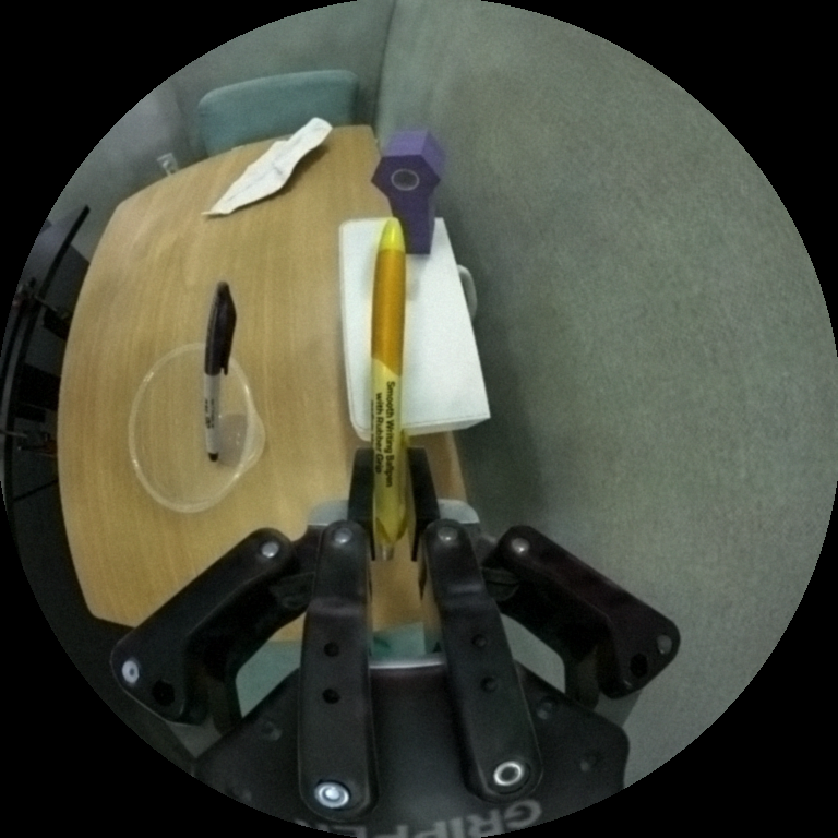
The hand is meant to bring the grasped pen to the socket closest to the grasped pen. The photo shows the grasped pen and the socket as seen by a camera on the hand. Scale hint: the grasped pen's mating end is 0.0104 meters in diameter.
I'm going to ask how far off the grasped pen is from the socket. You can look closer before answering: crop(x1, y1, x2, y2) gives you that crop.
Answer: crop(310, 140, 480, 310)
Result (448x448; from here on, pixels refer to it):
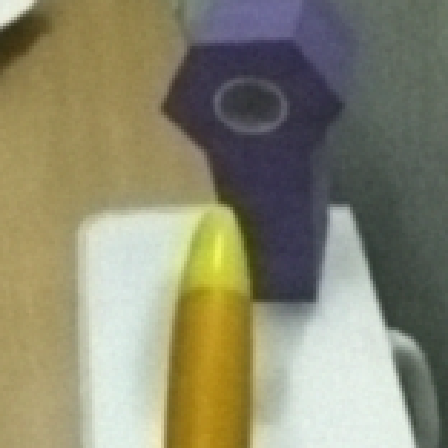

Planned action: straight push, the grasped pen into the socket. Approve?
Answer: Not yet. Tilt the grasped pen's rear end 10° left and 17° closer to the camera, pivoting on its leading end. Then push it straight in.

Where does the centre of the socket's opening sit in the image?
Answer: (250, 106)

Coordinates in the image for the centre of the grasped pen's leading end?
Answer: (218, 210)

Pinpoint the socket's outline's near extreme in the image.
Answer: (258, 82)

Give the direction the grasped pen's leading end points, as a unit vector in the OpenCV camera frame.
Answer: [0.02, -0.99, -0.14]

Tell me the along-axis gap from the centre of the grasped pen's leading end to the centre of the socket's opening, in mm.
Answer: 31.6

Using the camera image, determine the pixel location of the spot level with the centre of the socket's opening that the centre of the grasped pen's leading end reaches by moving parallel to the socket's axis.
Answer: (251, 104)

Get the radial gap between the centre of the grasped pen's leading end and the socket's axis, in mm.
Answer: 0.4
